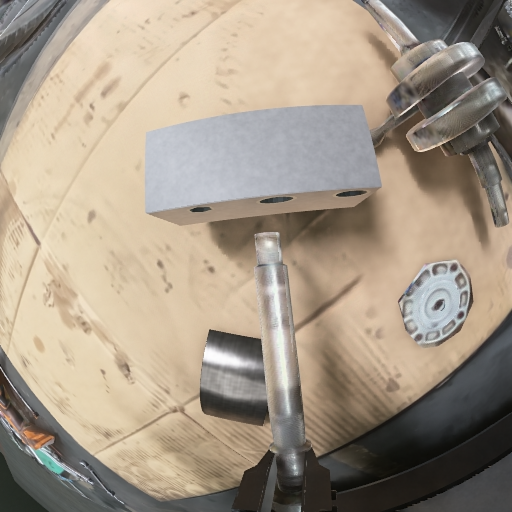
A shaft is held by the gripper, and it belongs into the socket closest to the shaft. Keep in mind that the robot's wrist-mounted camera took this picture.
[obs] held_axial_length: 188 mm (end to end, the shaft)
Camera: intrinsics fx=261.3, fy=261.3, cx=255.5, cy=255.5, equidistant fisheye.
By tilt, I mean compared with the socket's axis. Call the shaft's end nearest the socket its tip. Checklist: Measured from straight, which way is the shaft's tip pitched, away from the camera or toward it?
The tip is pitched 4° away from the camera.

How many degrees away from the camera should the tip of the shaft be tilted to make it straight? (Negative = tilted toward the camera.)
-4°

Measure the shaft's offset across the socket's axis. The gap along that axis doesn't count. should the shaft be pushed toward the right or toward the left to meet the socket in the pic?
toward the right

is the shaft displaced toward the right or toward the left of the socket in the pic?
toward the left

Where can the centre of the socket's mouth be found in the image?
(276, 200)

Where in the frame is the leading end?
(266, 233)

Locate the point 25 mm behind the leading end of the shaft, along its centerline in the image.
(272, 284)

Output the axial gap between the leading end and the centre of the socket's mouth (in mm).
17

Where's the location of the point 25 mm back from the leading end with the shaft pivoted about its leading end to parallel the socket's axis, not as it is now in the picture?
(272, 283)

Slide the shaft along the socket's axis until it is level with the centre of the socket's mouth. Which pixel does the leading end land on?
(263, 200)

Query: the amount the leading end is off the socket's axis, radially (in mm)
7
